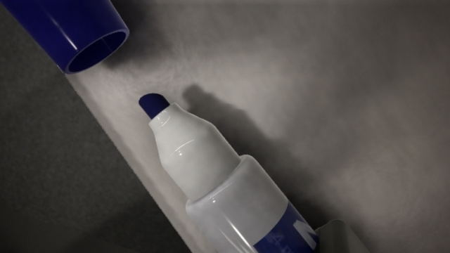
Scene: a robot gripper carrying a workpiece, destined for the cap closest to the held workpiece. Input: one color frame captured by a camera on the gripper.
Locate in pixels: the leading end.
(143, 95)

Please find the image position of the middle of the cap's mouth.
(98, 52)

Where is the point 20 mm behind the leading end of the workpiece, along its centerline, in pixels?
(208, 175)

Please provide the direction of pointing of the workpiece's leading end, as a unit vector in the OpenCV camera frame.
[-0.63, -0.78, -0.06]

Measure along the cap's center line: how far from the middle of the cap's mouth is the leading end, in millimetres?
12.9 mm

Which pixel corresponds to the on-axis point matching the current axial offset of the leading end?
(137, 103)

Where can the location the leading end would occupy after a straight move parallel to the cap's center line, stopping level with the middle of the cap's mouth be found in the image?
(101, 41)

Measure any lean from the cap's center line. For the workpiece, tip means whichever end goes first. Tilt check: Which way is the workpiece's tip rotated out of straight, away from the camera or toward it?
The tip is rotated 3° away from the camera.

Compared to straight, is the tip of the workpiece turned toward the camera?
No

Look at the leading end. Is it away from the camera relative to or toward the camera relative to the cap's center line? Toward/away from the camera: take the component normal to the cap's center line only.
Toward

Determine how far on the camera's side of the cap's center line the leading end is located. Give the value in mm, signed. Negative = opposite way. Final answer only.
4.8

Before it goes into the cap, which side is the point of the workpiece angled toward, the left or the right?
It's angled toward the left.
